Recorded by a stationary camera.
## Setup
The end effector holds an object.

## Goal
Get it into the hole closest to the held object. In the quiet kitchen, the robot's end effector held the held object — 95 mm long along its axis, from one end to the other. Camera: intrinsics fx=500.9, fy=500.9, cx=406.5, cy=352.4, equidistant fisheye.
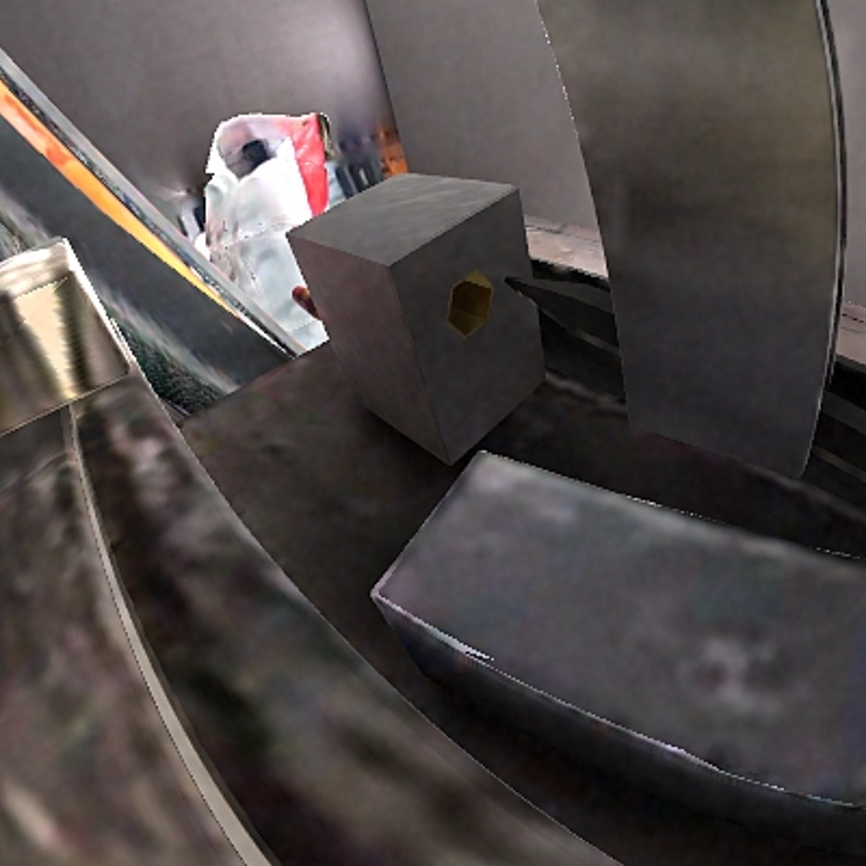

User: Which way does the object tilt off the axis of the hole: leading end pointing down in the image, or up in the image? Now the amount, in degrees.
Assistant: Up, 4°
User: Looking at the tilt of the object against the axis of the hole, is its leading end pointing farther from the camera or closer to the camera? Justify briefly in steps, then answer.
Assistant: If it were straight, the object would be seen about 52° from end-on
It's seen about 58° from end-on
Its back end leans 58 - 52 = 6° farther from the camera, so its leading end points closer to the camera
So: Closer
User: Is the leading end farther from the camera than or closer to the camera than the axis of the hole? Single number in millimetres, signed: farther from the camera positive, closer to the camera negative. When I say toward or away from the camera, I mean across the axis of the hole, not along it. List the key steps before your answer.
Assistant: Leading end at (505,279), hole at (470,304)
Gap along the axis ≈ 3.3 mm
Pushed straight in, it lands at (490,274)
Its miss has a component of 9.4 px farther from the camera
Scale that way ≈ 3.98 px/mm
Offset = 9.4 / 3.98 = 2.4 mm
So: 2.4
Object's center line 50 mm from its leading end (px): (811,418)
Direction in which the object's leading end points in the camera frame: [-0.67, -0.39, 0.63]
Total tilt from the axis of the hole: 7°
